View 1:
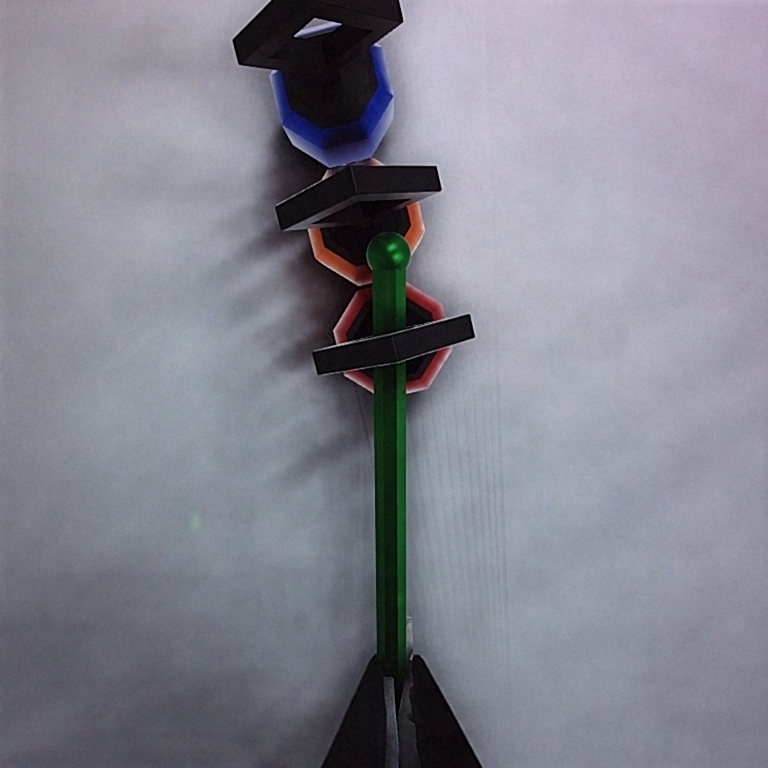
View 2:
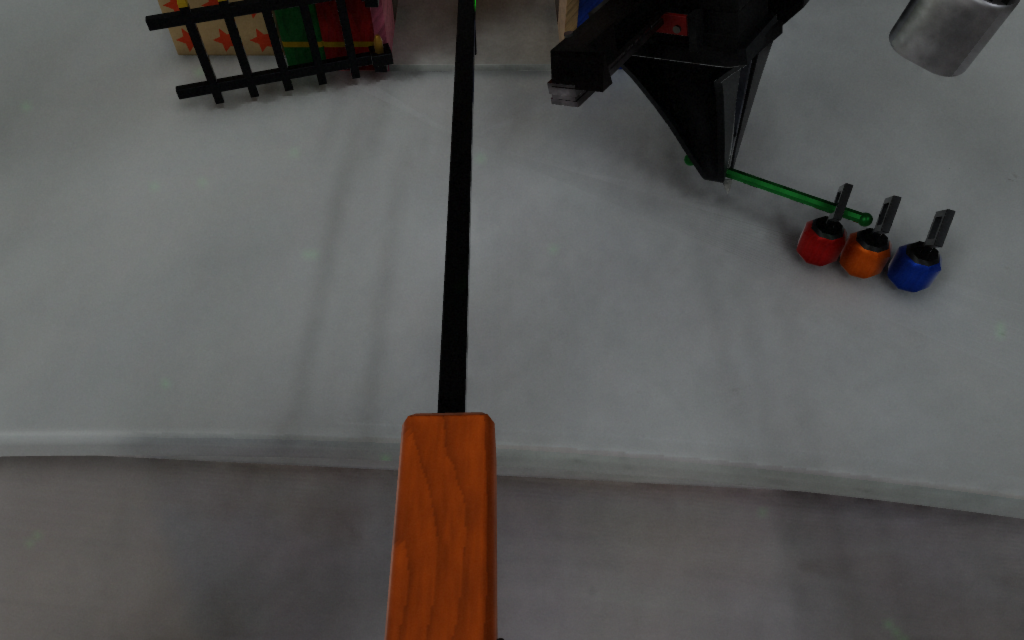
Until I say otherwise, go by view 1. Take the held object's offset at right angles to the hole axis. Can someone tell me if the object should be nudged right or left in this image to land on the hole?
It should be nudged left.

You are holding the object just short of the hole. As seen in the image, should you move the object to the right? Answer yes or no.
No

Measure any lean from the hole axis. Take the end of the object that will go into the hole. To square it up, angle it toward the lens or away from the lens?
Away from the lens

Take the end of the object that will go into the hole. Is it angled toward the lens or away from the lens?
Toward the lens

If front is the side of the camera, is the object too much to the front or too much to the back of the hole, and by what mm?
Too much to the back, 2.8 mm.

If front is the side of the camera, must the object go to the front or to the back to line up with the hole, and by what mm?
To the front, 2.8 mm.

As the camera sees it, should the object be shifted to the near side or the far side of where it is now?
the near side

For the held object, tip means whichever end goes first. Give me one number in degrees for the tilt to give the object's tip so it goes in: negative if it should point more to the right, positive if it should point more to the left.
+13°
